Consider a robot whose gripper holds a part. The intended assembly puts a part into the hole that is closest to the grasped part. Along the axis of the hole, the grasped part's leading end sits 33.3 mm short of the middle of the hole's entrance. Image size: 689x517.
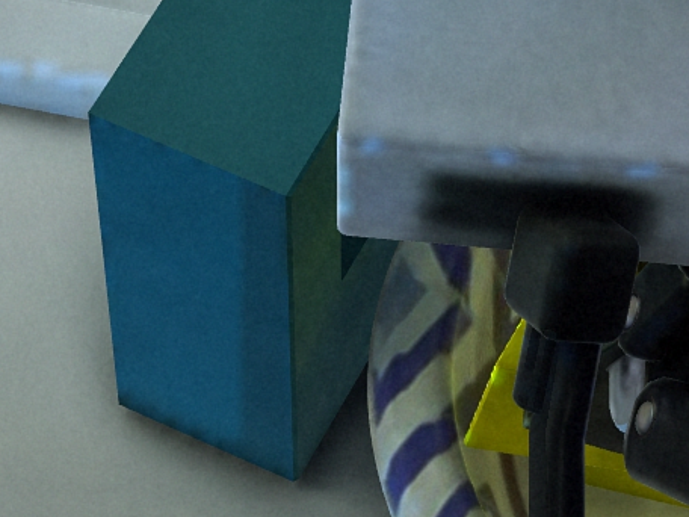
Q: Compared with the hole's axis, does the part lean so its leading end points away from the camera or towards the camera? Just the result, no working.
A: towards
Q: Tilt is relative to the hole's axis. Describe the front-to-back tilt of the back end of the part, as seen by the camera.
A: Leaning away from the camera
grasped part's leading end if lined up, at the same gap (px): (576, 242)
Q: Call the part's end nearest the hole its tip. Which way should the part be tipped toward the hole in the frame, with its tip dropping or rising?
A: dropping
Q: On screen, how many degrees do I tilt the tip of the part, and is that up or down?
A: 6°, down
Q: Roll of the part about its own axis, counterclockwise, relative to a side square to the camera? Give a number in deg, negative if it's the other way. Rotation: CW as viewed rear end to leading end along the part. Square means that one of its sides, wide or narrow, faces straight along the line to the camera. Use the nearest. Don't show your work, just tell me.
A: -28
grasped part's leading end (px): (515, 340)
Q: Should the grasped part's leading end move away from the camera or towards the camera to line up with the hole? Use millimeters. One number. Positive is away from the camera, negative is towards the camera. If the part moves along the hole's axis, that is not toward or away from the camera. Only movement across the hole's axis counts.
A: +13.5
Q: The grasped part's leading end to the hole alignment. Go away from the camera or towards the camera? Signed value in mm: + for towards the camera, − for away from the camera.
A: -13.5
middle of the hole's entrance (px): (381, 161)
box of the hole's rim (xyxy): [340, 36, 423, 282]
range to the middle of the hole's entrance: 57.8 cm
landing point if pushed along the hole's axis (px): (317, 256)
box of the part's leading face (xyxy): [460, 233, 572, 445]
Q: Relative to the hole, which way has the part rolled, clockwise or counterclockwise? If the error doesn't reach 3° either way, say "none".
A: none
